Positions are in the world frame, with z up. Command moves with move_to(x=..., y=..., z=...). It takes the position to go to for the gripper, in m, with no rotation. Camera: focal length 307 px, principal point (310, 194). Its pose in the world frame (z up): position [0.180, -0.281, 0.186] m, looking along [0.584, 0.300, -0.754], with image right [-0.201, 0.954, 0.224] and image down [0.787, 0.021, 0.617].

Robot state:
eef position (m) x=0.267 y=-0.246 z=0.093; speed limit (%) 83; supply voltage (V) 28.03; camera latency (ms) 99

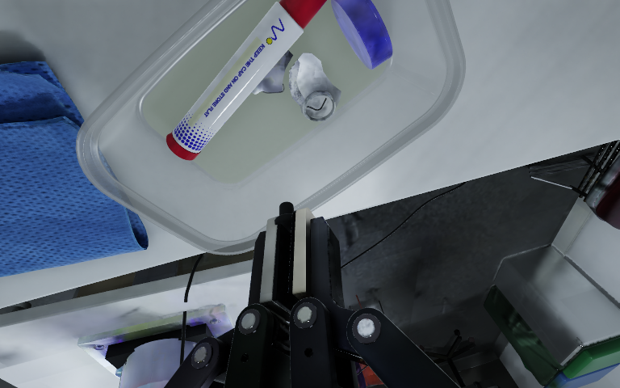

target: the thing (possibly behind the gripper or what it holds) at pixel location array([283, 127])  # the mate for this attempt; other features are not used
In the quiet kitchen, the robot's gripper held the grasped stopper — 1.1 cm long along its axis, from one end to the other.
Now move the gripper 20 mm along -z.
move_to(x=0.267, y=-0.246, z=0.073)
